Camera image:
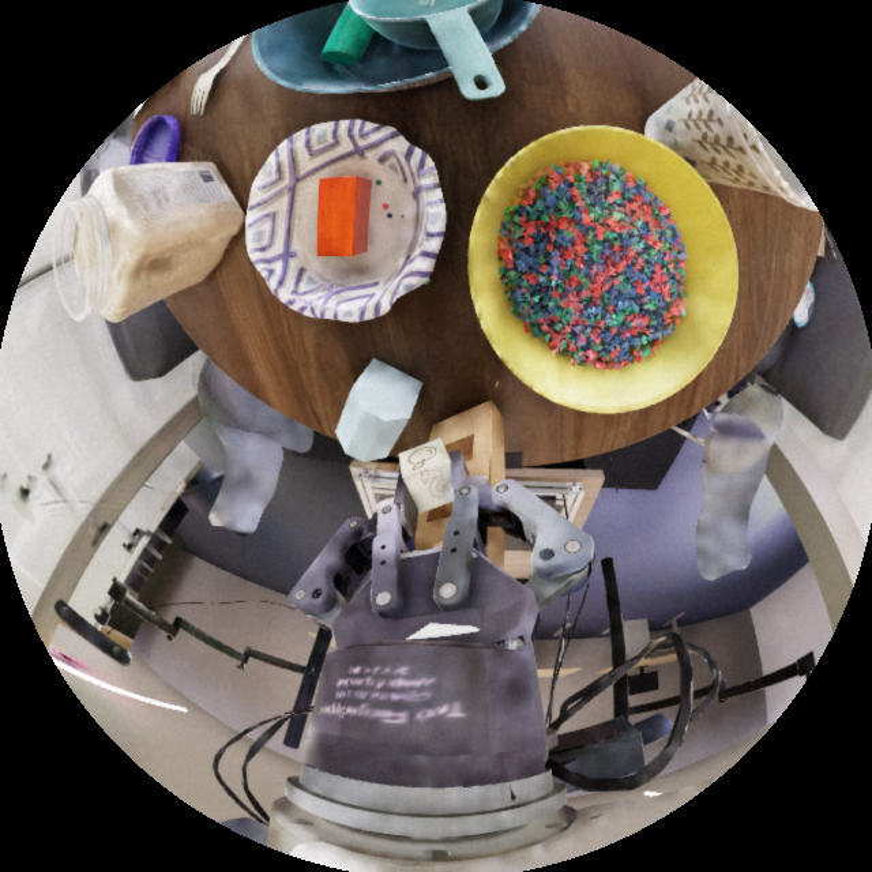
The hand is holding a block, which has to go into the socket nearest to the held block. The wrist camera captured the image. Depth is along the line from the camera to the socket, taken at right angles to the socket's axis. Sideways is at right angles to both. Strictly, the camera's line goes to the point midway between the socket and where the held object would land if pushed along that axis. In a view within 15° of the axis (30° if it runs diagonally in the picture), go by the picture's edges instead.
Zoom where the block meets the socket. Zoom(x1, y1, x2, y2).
zoom(360, 410, 500, 550)
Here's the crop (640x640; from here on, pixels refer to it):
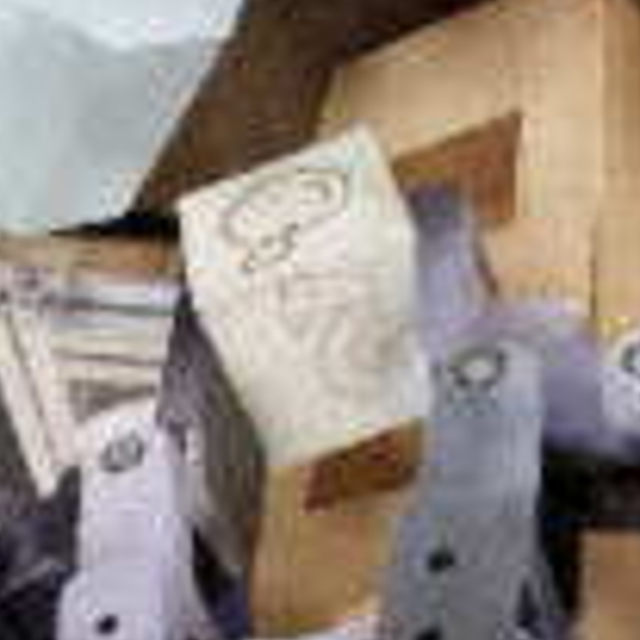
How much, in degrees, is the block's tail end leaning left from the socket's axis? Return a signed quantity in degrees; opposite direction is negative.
-15
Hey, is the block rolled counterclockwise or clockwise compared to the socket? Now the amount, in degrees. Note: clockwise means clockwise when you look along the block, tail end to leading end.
counterclockwise, 23°
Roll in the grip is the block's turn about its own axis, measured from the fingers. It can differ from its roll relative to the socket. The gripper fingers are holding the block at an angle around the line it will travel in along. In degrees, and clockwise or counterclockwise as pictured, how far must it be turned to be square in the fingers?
11 degrees, clockwise
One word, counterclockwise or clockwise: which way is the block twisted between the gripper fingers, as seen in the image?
counterclockwise
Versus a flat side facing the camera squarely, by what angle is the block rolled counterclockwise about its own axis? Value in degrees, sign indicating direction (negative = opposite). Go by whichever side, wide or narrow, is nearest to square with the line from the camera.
-4
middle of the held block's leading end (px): (356, 373)
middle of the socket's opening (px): (406, 407)
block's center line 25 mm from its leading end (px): (298, 238)
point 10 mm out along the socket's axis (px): (370, 367)
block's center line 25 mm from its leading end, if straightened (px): (256, 261)
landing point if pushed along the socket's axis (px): (398, 420)
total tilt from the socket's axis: 15°
